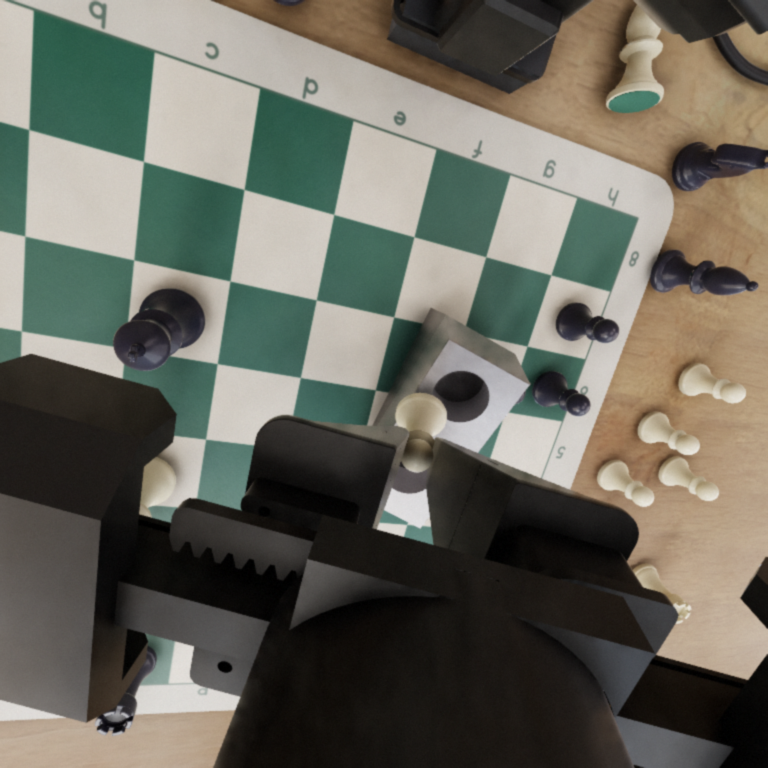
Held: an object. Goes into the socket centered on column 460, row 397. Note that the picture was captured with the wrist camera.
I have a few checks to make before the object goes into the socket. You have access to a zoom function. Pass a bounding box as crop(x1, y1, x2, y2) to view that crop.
crop(310, 330, 520, 540)
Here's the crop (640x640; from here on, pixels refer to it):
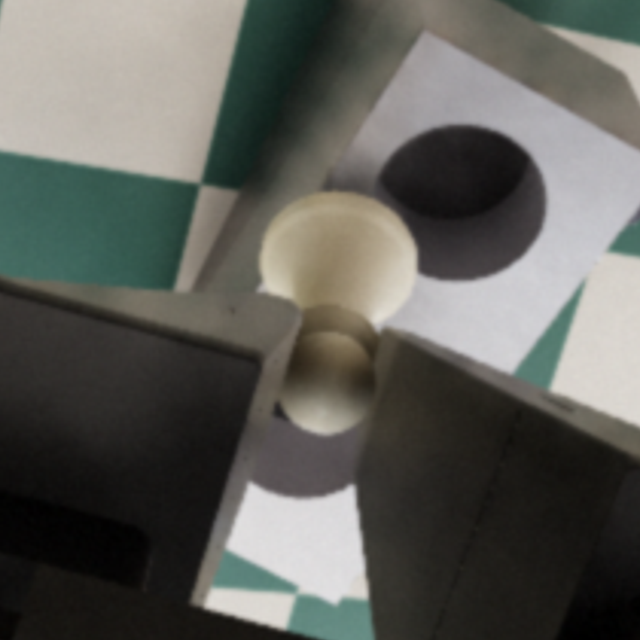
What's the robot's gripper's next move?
Swing the object's rear end 2.6° right and 7.3° toward the camera, pivoting on its leading end. Move the object 1.59 cm right and 0.56 cm toward the camera. Then guide it straight in.
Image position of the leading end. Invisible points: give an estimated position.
(339, 253)
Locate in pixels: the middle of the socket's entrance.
(458, 205)
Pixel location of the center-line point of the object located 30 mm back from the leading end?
(323, 401)
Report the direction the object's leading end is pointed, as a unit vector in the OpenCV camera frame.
[0.13, -0.51, 0.85]
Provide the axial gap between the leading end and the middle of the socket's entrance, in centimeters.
0.17 cm
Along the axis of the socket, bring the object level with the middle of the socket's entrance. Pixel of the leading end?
(339, 248)
